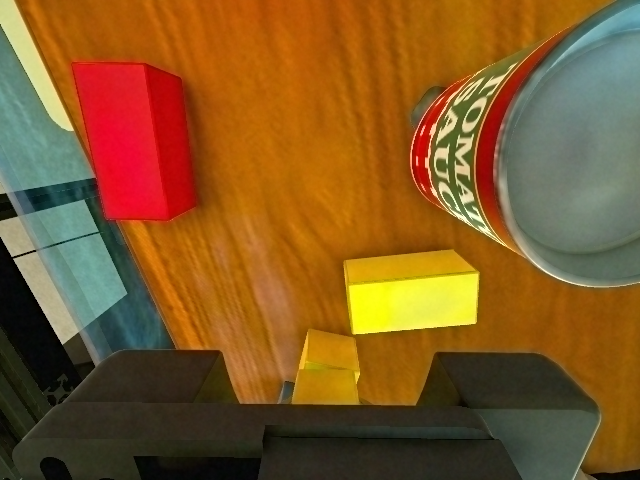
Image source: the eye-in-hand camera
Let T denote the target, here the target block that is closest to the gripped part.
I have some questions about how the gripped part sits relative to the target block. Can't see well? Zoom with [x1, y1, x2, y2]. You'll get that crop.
[250, 330, 390, 470]
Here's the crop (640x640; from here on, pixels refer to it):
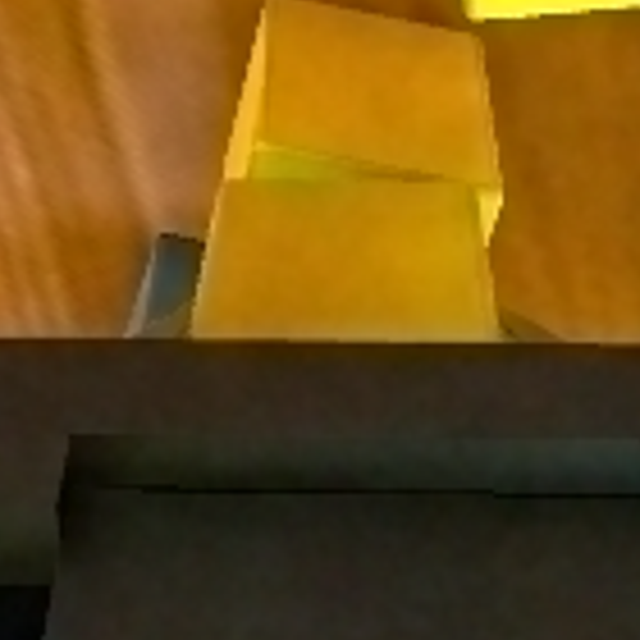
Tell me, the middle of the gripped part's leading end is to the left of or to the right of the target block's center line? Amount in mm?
0 mm
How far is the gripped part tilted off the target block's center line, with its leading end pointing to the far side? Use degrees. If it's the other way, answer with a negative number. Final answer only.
+13
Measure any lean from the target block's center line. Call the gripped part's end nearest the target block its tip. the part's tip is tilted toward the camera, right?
no
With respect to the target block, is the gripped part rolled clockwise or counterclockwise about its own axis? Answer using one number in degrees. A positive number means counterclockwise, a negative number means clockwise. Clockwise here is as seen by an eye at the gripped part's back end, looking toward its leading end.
+14
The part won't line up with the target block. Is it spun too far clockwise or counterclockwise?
It's spun 14° too far counterclockwise.
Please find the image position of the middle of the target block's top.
(351, 268)
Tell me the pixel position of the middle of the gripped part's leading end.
(349, 303)
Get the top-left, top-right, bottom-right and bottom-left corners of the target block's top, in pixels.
(252, 143), (508, 194), (443, 385), (201, 340)
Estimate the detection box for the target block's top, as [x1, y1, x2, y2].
[201, 143, 508, 385]
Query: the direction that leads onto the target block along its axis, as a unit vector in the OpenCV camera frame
[0.02, -0.32, 0.95]
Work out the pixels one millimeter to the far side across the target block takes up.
6.8
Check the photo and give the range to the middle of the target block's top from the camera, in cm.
17.8 cm
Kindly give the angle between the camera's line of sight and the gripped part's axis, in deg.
34°
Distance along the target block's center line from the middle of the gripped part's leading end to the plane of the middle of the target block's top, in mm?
5 mm
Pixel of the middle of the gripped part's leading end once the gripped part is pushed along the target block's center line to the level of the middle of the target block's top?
(349, 267)
